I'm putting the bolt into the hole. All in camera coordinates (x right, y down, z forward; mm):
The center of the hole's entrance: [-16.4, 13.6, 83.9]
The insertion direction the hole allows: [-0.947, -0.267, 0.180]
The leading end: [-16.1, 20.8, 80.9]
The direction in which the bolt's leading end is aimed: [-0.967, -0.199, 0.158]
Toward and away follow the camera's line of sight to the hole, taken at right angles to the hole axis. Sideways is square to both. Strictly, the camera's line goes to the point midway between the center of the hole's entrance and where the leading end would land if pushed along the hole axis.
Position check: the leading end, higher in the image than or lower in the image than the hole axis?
lower

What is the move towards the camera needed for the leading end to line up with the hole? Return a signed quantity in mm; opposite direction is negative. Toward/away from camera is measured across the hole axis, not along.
-0.7

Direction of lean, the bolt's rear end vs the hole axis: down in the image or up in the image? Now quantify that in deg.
up, 4°
